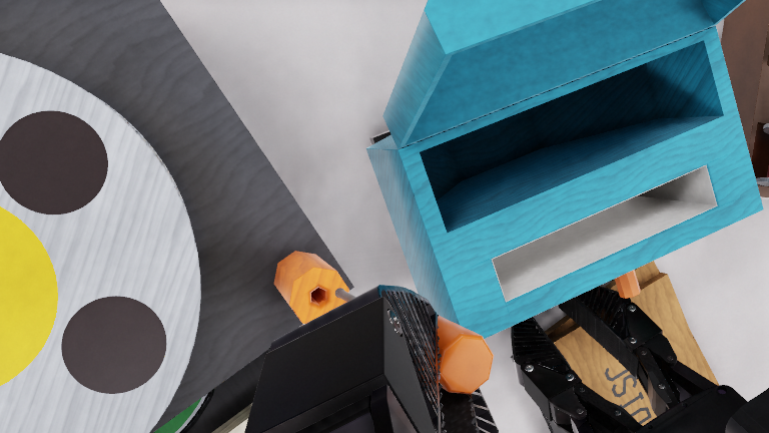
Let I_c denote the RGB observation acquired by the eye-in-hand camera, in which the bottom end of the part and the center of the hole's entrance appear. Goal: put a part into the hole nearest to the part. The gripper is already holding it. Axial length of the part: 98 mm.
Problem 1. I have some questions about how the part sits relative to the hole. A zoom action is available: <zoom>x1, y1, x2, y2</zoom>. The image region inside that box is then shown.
<zoom>280, 230, 390, 340</zoom>
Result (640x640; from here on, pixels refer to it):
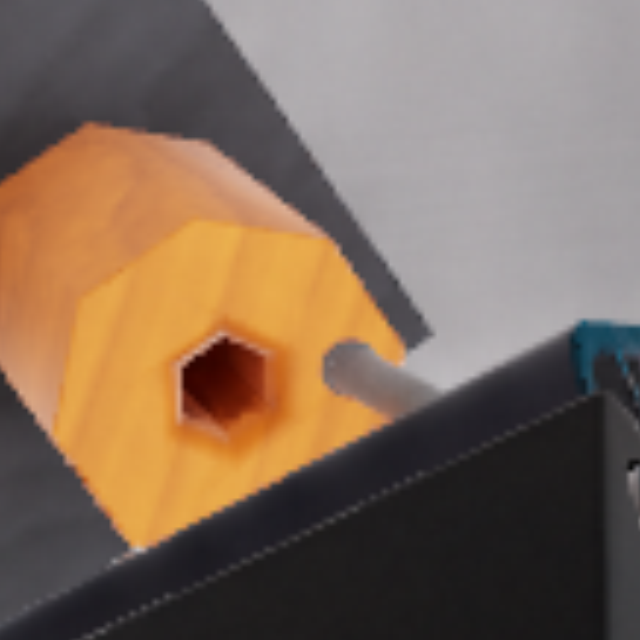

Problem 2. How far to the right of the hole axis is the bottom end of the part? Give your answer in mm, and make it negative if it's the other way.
2.2

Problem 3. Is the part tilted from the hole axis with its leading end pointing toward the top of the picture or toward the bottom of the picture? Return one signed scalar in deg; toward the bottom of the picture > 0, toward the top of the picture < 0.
1

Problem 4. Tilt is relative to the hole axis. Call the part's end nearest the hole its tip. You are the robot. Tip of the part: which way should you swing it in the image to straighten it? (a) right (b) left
a

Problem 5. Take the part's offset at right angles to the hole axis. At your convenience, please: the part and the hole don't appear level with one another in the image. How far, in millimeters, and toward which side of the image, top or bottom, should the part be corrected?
Toward the bottom, 6.4 mm

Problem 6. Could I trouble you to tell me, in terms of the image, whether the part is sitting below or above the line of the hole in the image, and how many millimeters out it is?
Above, 6.4 mm
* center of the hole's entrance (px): [231, 392]
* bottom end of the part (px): [341, 363]
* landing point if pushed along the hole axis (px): [263, 294]
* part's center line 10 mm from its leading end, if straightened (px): [377, 396]
